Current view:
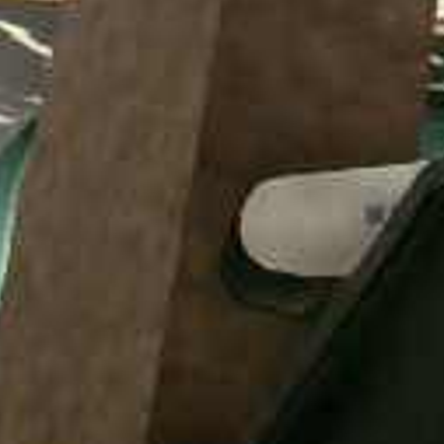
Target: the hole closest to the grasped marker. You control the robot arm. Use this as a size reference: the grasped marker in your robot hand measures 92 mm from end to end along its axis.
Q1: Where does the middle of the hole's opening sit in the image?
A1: [280, 261]
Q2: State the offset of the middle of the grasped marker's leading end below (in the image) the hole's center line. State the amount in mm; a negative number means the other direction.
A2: -4
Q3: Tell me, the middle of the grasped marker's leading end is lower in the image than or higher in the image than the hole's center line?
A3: Higher
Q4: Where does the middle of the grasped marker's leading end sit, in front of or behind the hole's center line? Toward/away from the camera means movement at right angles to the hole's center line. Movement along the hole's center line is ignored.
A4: In front
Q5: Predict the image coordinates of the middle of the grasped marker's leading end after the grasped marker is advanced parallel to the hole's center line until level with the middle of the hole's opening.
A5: [259, 230]
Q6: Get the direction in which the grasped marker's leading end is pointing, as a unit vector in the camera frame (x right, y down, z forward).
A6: [-0.69, 0.12, 0.71]
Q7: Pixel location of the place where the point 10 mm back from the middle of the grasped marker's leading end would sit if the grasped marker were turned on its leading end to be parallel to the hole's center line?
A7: [334, 222]
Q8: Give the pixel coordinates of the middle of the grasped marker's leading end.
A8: [285, 227]
